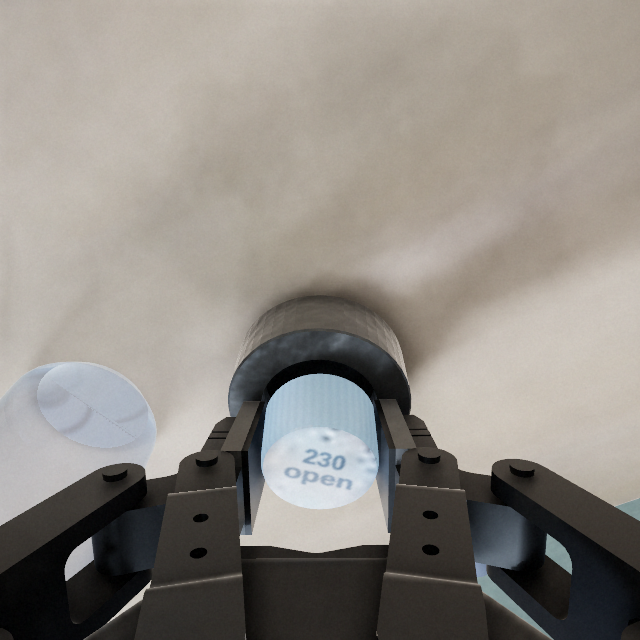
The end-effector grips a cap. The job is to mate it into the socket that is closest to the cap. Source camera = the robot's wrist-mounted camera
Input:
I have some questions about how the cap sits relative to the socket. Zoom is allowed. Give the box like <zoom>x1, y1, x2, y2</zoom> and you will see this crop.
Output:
<zoom>230, 290, 450, 510</zoom>
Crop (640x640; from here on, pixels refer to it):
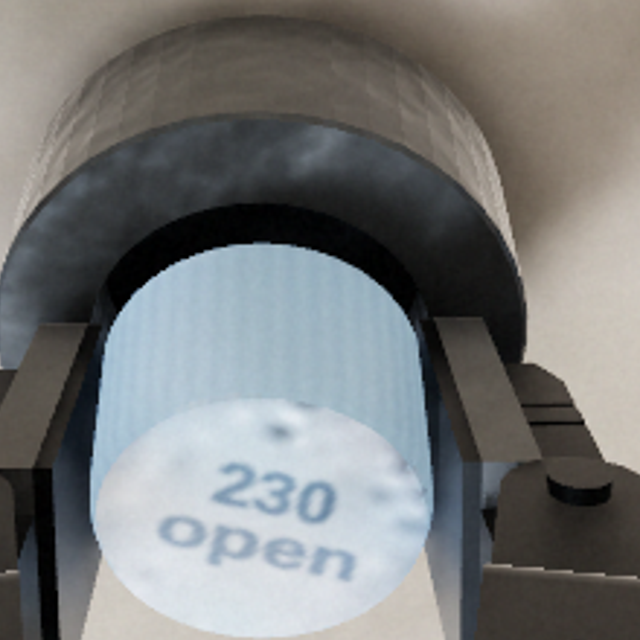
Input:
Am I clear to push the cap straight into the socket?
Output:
Not yet. Move the cap 2.2 mm closer to the camera. Then push it straight in.
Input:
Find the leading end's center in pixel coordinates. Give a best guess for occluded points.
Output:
[262, 368]
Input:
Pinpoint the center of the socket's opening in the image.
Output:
[260, 344]
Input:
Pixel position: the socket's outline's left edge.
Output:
[90, 339]
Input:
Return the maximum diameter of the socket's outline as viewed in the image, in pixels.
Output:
340 px
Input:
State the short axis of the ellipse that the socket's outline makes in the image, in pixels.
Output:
266 px
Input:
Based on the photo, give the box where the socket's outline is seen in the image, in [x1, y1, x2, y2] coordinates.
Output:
[90, 202, 430, 470]
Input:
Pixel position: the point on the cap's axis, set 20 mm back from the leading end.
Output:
[261, 507]
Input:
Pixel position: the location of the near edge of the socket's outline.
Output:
[263, 202]
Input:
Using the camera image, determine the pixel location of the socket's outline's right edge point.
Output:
[430, 348]
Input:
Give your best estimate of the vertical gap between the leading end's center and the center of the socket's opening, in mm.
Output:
1.3 mm
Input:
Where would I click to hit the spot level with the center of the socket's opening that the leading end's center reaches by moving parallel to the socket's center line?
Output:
[262, 360]
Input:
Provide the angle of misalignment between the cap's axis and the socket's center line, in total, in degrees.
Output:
0.7°
